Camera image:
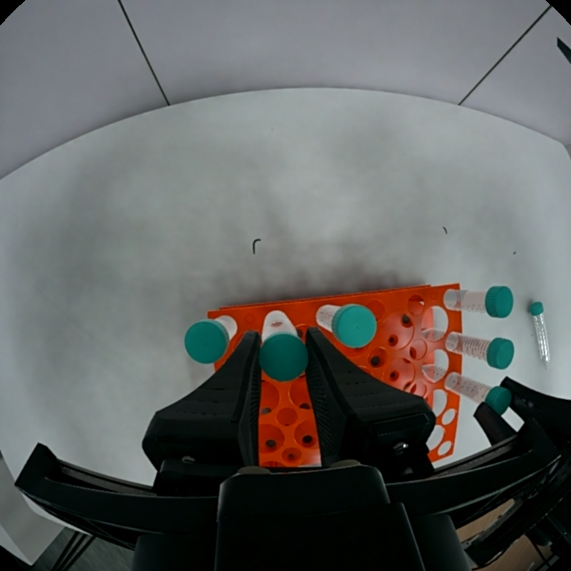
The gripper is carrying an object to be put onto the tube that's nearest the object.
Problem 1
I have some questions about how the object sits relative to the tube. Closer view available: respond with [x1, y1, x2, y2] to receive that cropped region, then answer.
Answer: [220, 280, 350, 410]
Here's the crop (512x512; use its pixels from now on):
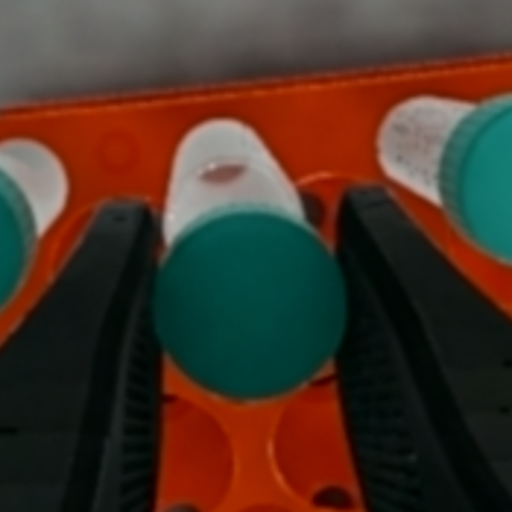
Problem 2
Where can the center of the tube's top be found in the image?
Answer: (233, 224)
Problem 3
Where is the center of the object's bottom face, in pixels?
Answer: (247, 293)
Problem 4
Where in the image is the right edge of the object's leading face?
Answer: (340, 291)
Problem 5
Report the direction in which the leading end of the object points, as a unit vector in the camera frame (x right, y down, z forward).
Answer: [-0.04, 0.10, 0.99]
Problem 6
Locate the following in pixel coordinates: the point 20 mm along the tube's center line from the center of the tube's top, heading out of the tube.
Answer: (241, 256)
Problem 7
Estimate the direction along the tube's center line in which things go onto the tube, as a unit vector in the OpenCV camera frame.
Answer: [-0.06, 0.03, 1.00]
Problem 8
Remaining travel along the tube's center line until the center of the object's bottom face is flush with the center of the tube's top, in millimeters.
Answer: Can't tell exactly when looking along the axis: probably 0 to 12 mm. A side view would settle it.
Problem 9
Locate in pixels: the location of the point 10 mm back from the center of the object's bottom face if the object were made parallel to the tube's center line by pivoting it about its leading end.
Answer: (252, 314)
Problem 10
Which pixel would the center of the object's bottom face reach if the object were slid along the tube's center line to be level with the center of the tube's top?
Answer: (245, 284)
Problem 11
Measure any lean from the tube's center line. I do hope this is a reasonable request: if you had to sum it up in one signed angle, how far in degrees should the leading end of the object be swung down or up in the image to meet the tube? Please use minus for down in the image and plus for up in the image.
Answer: +4°
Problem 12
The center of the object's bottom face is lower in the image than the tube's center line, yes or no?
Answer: Yes
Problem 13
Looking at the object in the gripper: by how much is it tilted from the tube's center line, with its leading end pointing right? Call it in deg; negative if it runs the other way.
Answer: 1
